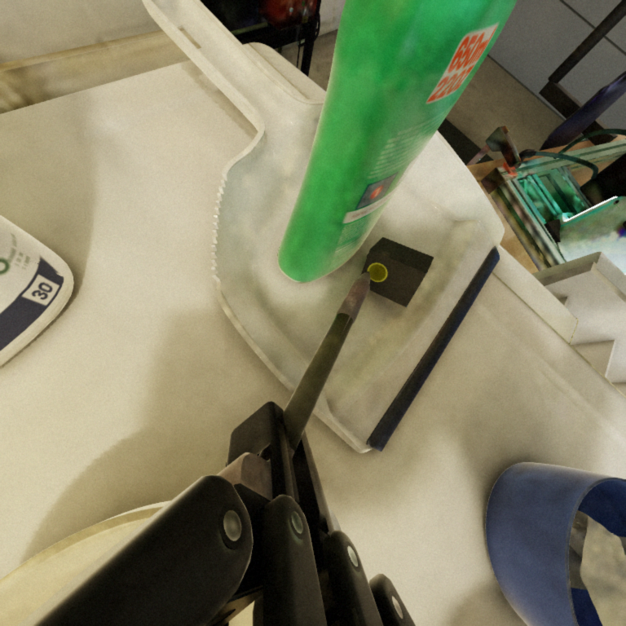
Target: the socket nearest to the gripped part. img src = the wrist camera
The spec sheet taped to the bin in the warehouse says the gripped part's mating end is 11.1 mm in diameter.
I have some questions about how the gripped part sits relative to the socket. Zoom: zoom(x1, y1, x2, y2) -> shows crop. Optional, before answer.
zoom(320, 230, 420, 330)
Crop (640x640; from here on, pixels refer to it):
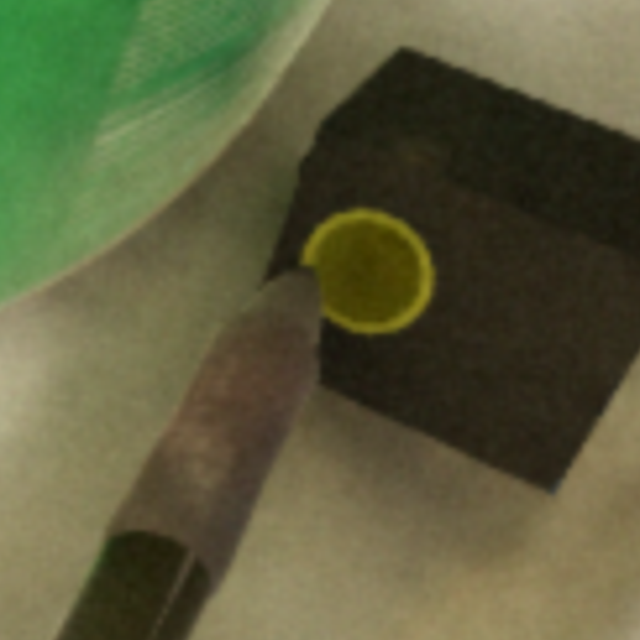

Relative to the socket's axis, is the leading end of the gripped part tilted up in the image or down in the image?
Up

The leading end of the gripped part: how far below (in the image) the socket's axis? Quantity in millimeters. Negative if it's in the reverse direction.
-2.6

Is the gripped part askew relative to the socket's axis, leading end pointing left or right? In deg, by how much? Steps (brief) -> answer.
Leading end at (305, 274)
50 mm back along its center line: (145, 591)
If it were straight, that would be at (89, 516)
The difference has a component of 61.1 px right
At about 11.56 px/mm, that's 61.1 / 11.56 = 5.3 mm
Its rear end leans asin(5.3 / 50) = 6° that way, so its leading end points left
Final answer: Left, 6°
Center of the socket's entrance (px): (365, 273)
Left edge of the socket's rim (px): (311, 259)
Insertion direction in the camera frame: [0.52, -0.52, 0.68]
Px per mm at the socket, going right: 9.2
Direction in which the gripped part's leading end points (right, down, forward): [0.42, -0.64, 0.64]
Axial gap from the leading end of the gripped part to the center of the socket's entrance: 8.7 mm
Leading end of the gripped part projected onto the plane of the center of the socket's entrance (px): (334, 243)
